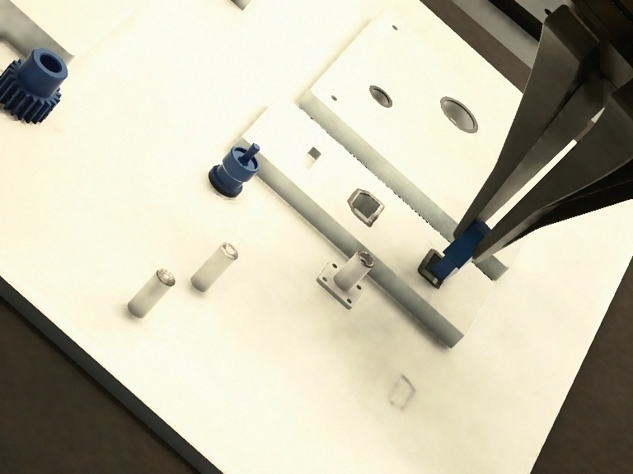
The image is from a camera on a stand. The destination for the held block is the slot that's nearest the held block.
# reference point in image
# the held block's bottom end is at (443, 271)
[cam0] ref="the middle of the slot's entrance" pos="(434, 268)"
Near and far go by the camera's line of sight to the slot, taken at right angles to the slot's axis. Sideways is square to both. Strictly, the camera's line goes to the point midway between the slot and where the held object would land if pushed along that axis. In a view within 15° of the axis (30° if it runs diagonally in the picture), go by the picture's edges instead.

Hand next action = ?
Swing the held block's tail end 4 degrees toward the viewer, pivoting on its leading end. Turn it 12 degrees anticlockwise, as seen from its tail end. Move the held block 3 mm to the left and 1 mm away from the viewer. Then slide it straight in.
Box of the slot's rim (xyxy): [421, 252, 448, 284]
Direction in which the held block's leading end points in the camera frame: [-0.61, 0.66, 0.44]
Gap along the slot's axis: 2 mm
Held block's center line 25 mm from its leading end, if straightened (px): (483, 232)
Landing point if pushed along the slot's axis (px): (440, 275)
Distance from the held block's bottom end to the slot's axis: 3 mm
